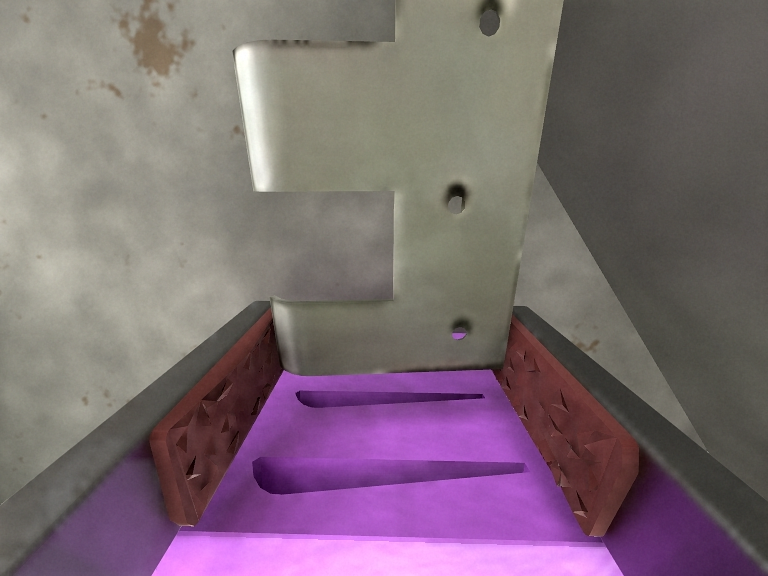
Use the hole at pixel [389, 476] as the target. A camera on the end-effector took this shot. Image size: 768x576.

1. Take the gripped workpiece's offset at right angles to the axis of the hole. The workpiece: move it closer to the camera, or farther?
Closer
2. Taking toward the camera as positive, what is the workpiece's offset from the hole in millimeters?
-12.6 mm
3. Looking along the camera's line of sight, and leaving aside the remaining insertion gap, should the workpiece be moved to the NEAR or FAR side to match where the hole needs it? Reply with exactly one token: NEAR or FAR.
NEAR
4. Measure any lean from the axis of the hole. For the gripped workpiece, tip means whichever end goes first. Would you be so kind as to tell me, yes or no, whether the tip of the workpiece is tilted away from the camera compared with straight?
Yes
